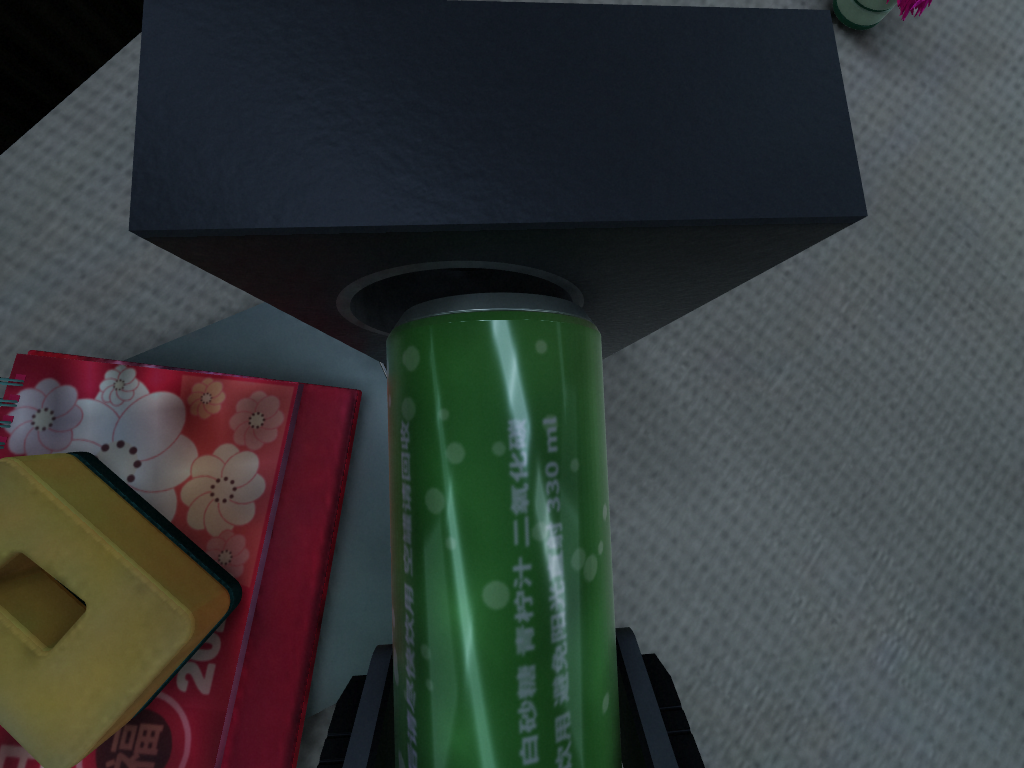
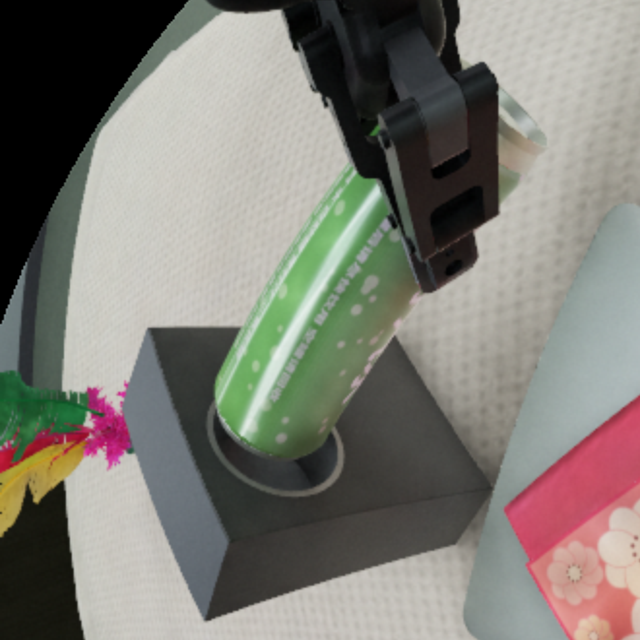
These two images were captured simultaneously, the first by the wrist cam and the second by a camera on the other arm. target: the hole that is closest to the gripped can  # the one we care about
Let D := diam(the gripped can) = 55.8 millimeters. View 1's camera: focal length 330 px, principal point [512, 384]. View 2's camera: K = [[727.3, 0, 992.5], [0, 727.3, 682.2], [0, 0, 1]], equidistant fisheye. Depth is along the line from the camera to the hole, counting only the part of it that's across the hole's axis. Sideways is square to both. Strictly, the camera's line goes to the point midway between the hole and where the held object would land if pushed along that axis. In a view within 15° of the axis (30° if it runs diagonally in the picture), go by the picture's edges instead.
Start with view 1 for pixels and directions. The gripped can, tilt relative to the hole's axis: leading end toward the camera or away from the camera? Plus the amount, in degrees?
toward, 4°
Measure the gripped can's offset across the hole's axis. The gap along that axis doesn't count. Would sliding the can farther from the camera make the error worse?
No
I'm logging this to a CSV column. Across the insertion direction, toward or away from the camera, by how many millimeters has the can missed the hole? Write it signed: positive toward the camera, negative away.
3.7
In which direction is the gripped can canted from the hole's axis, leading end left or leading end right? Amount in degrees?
right, 1°
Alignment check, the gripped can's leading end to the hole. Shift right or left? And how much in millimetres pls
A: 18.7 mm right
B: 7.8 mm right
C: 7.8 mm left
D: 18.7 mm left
C
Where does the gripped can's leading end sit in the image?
[494, 318]
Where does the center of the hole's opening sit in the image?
[466, 315]
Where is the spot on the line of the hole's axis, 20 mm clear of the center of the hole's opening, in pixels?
[469, 385]
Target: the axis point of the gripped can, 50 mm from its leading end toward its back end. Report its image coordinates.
[501, 503]
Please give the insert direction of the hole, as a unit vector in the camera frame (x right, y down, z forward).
[-0.06, -0.99, 0.10]
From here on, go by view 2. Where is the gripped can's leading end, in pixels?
[265, 418]
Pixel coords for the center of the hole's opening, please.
[277, 435]
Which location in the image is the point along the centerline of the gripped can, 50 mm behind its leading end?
[326, 314]
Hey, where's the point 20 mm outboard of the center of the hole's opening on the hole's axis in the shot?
[296, 395]
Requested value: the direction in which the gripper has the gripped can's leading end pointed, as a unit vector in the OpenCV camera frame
[-0.80, 0.58, 0.16]
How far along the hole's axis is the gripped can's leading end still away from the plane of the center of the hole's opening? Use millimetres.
2.3 mm
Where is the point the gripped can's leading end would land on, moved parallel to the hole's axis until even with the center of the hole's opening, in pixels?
[263, 423]
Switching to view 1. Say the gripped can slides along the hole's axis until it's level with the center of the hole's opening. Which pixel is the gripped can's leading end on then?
[494, 310]
